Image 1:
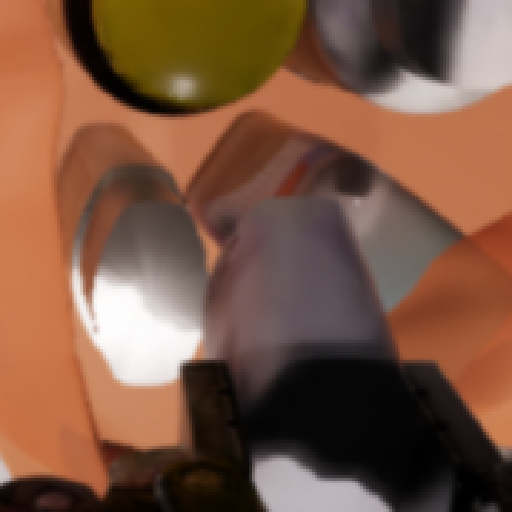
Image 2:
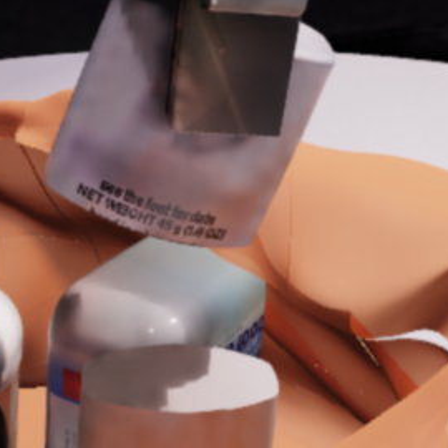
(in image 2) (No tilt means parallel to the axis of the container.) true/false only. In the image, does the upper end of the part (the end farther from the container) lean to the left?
false

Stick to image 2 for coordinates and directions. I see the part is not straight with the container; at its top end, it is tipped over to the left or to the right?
It is tipped to the right.

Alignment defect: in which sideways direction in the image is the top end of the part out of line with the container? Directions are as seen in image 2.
Right

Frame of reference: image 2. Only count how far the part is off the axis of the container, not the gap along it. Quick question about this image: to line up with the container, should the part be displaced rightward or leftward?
It should be displaced rightward.

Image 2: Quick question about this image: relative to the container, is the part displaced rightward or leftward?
It's displaced leftward.

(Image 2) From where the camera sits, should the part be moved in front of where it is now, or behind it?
in front

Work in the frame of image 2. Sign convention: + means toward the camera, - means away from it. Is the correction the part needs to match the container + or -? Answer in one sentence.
The correction is +.

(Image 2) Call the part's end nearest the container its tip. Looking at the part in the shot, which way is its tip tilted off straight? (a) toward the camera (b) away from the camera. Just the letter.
b

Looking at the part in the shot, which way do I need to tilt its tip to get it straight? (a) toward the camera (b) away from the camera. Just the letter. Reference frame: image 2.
a
